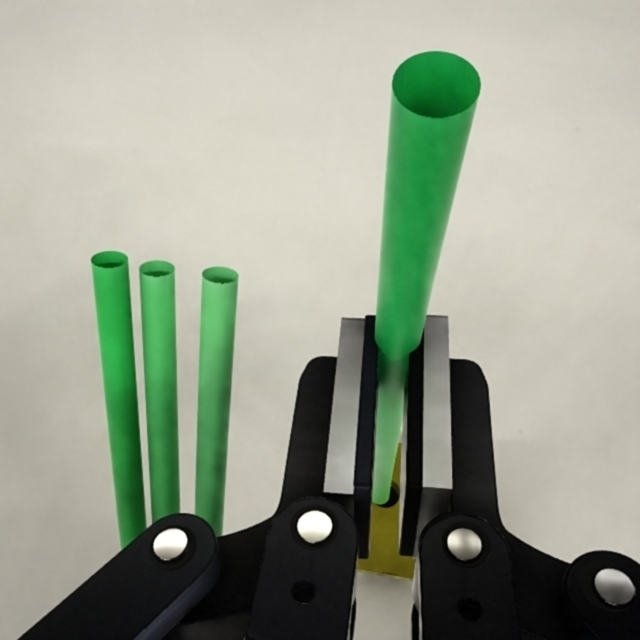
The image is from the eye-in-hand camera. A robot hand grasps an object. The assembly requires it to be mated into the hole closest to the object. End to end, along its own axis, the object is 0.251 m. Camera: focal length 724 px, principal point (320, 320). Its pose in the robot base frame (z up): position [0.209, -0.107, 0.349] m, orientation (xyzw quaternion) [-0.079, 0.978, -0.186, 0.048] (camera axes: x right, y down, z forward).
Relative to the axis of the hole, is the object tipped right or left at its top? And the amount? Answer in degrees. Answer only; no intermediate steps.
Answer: 0.5° right
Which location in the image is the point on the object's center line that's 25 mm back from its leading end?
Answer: (380, 485)
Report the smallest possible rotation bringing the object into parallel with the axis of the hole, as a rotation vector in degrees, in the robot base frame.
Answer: [0, 1, 0]
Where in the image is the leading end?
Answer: (379, 495)
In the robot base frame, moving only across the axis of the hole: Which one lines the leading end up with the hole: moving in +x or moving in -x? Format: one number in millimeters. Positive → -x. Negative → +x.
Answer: 2
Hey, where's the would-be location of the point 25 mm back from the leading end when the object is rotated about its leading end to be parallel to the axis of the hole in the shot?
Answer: (380, 485)
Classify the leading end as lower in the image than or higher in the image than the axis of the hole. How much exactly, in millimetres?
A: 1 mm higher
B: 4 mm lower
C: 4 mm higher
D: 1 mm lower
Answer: B
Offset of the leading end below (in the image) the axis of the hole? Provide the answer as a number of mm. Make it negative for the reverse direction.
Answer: 4
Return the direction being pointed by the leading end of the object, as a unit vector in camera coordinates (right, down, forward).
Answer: [0.06, 0.37, 0.93]
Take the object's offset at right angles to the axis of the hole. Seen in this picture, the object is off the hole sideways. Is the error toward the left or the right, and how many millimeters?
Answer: Toward the left, 3 mm
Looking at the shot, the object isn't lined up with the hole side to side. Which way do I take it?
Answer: Right
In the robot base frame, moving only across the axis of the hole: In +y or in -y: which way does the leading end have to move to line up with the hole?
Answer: -y
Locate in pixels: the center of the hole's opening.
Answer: (385, 492)
